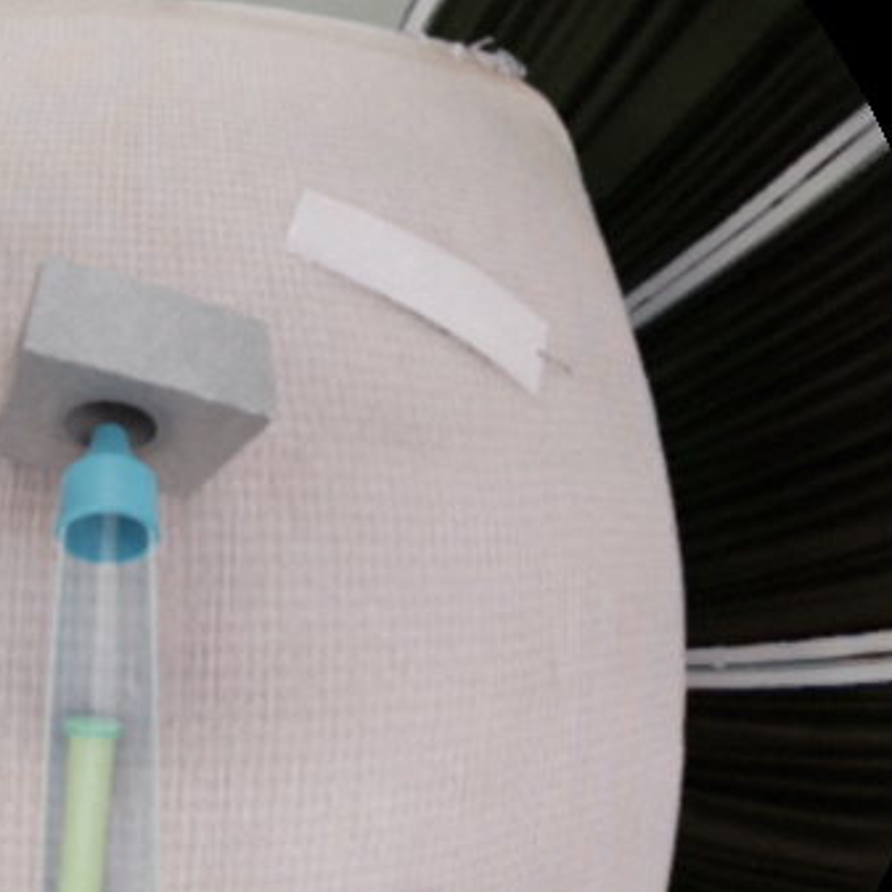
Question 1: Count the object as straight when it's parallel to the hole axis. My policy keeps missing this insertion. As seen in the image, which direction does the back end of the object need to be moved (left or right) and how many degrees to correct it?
Left, 2 degrees
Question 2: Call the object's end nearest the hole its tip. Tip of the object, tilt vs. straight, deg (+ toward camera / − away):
-12°
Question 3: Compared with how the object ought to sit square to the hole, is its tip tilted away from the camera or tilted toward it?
Away from the camera
